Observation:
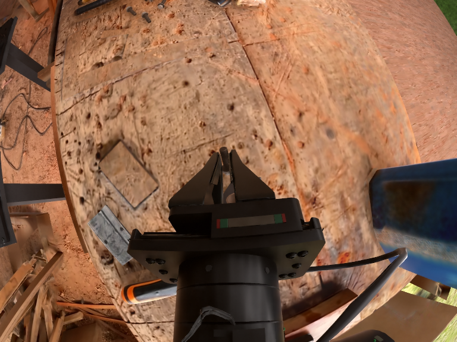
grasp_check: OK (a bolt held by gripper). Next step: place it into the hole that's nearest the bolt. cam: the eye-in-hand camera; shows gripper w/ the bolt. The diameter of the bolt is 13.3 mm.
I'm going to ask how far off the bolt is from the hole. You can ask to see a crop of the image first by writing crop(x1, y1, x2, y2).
crop(190, 120, 300, 230)
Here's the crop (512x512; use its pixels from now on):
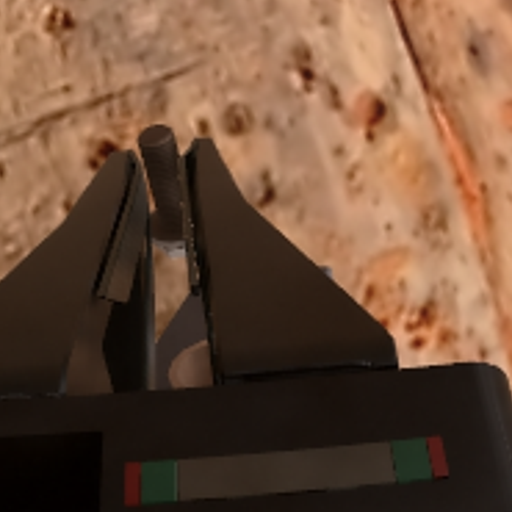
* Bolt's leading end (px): (183, 244)
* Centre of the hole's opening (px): (214, 366)
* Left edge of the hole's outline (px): (176, 376)
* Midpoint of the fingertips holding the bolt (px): (171, 179)
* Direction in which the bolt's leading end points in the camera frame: [0.20, 0.76, 0.61]
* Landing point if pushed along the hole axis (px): (214, 365)
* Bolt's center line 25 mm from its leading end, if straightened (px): (155, 131)
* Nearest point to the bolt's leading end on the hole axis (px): (184, 245)
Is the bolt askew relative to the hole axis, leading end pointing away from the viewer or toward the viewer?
Away
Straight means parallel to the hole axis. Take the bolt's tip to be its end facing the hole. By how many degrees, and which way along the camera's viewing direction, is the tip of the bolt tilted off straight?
8° away from the camera
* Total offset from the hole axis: 0.6 mm
